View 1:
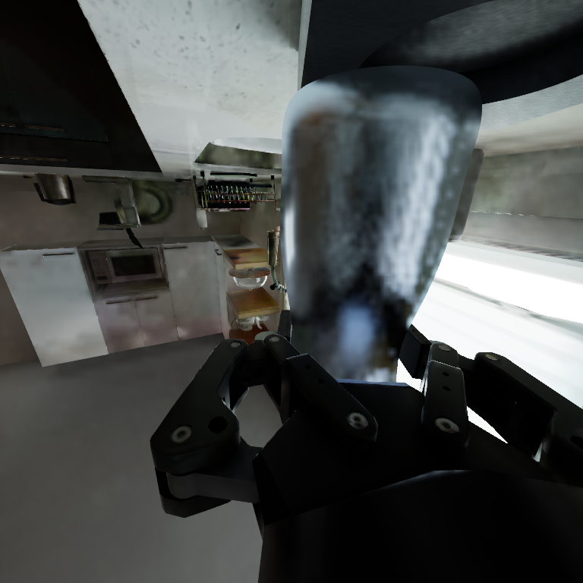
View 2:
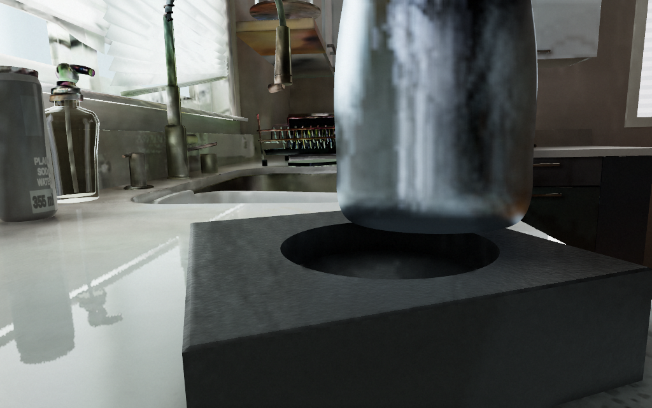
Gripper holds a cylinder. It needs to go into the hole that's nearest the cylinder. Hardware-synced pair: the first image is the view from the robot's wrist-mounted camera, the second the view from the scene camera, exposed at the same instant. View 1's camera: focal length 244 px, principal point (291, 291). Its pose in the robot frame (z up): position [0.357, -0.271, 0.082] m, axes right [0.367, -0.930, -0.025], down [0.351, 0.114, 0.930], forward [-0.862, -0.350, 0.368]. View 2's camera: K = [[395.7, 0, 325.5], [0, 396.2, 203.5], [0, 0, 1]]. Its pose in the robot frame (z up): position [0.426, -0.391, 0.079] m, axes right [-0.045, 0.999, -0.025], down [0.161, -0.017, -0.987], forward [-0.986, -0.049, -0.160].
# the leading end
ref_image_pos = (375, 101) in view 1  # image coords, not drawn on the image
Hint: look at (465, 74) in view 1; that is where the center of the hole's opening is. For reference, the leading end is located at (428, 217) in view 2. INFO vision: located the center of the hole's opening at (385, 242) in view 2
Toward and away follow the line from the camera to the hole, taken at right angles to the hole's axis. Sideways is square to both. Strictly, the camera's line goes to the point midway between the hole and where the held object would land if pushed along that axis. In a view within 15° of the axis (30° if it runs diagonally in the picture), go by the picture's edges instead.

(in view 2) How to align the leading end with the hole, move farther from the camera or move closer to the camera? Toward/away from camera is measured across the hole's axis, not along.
Closer
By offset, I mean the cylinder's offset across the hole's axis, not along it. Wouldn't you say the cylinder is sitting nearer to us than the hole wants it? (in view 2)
No
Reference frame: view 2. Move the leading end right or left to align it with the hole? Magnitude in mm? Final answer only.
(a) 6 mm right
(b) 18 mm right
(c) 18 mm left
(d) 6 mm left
c
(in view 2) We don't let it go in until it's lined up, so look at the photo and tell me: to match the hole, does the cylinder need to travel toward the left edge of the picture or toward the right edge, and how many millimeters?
Toward the left edge, 18 mm
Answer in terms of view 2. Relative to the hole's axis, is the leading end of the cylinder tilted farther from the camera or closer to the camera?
Closer
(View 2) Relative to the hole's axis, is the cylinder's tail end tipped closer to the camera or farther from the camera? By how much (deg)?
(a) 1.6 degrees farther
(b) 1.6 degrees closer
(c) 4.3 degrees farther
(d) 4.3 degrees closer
a
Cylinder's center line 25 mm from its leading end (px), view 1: (367, 165)
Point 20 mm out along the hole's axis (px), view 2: (385, 193)
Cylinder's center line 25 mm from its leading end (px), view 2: (428, 162)
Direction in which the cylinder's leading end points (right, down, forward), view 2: [0.03, 0.99, 0.13]
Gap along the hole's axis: 5 mm
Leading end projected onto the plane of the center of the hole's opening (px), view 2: (428, 228)
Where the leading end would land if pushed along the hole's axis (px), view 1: (377, 87)
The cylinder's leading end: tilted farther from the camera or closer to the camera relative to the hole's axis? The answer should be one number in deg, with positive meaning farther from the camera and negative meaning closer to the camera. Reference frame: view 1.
-1.3
